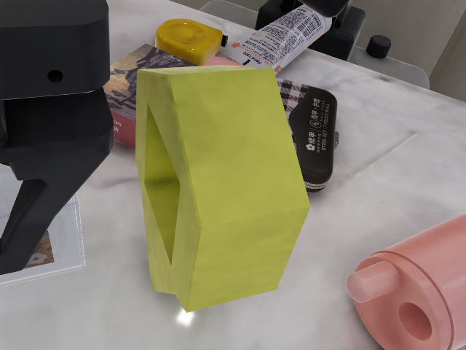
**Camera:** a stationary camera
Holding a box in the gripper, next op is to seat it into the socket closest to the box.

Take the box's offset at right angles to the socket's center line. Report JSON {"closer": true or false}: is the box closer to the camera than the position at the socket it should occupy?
{"closer": false}

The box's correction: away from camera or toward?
Toward the camera.

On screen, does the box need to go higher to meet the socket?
No

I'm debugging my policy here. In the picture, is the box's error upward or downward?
Upward

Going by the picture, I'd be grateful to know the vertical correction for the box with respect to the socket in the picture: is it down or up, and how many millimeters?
Down, 2.7 mm
